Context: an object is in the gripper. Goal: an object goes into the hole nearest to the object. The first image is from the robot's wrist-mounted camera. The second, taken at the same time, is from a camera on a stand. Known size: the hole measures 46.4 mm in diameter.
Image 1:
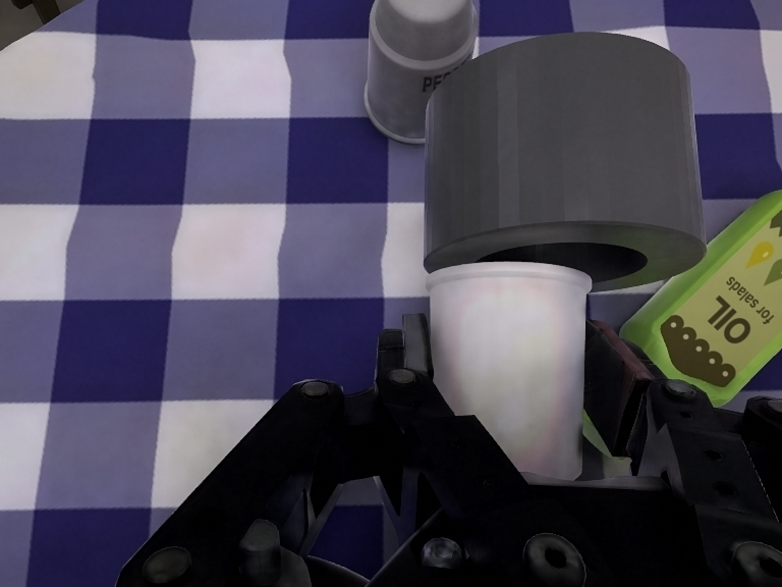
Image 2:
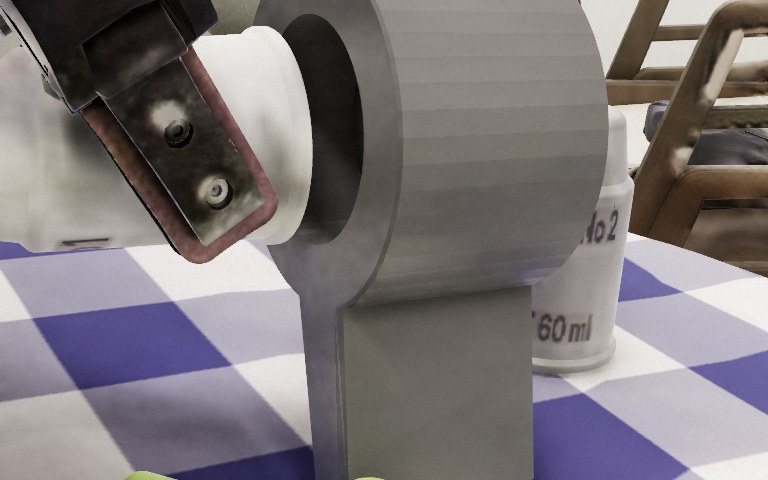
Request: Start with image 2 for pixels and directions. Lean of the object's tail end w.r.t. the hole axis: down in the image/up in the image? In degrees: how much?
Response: down, 1°

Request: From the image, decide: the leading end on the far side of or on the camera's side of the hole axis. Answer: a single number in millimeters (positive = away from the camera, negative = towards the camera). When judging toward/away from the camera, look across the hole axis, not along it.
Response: 14

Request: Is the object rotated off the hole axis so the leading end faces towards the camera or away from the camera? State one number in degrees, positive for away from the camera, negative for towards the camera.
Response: -1
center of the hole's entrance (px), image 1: [555, 267]
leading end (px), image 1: [506, 281]
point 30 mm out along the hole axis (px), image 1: [559, 377]
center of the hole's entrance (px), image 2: [309, 130]
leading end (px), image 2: [268, 136]
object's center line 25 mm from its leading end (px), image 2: [153, 143]
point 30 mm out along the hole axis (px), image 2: [166, 136]
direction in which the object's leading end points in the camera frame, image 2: [0.88, -0.10, 0.46]
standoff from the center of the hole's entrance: 3 mm
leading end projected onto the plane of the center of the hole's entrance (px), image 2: [282, 135]
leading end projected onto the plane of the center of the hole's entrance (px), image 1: [506, 270]

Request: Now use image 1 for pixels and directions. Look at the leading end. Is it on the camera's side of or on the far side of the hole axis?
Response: far side

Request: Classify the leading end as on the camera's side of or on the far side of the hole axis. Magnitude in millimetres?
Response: far side, 1 mm
